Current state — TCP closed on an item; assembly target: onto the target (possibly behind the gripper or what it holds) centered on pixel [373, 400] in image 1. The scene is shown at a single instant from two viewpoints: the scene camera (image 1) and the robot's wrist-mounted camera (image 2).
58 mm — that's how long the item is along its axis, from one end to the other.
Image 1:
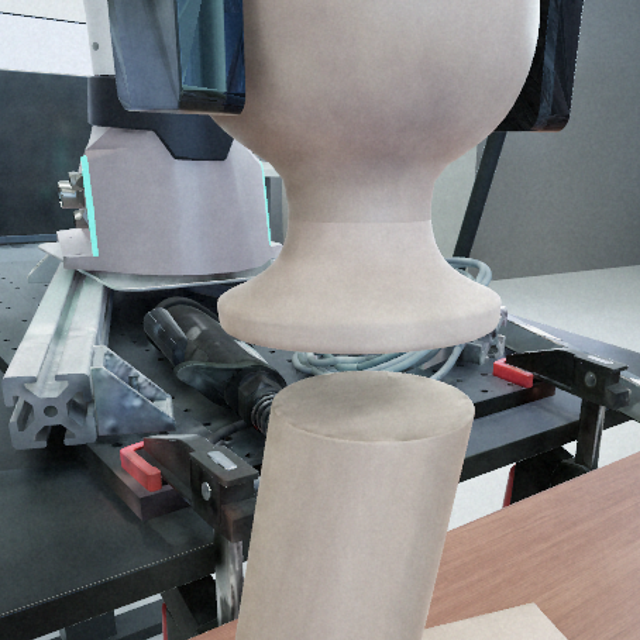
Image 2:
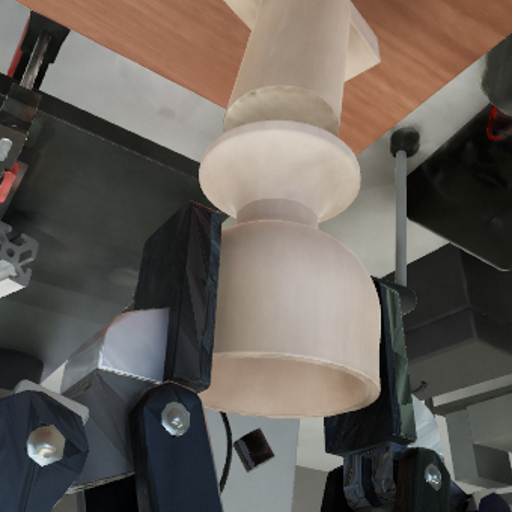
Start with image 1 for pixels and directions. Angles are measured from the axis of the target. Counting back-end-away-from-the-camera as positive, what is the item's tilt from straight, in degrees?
3 degrees

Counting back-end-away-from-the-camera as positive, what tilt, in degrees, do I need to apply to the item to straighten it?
-3 degrees

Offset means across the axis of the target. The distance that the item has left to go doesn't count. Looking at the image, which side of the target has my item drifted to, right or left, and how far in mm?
Left, 2.1 mm

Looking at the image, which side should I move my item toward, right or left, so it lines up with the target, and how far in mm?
Right, 2.1 mm

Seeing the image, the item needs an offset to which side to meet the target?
The right

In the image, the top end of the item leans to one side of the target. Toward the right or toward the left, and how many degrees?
Toward the left, 2°

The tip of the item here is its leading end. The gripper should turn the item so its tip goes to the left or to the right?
So the tip goes to the left.

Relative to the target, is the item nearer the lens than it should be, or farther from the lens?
Farther

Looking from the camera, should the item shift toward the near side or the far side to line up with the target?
Near side

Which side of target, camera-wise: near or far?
Far.
